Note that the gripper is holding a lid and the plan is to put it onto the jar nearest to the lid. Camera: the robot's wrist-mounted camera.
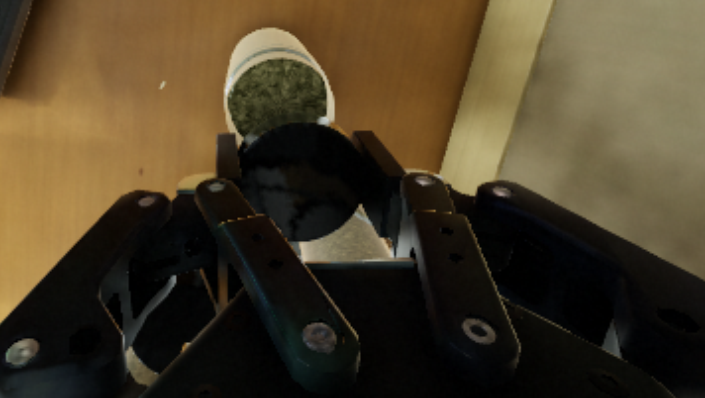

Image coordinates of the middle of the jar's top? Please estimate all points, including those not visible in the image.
[278, 106]

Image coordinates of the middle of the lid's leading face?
[294, 170]

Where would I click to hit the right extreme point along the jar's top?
[327, 94]

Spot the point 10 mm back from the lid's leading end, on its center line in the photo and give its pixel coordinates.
[299, 182]

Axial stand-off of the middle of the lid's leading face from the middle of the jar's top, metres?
Hard to tell from this far: roughly 0.006 to 0.025 m. A closer look would settle it.

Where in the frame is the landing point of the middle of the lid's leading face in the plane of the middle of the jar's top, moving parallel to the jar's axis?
[291, 158]

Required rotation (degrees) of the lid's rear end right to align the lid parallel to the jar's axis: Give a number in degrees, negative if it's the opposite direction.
-2.7

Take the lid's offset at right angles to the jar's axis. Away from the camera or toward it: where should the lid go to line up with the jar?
Toward it

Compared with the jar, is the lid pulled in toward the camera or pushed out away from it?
Pushed out
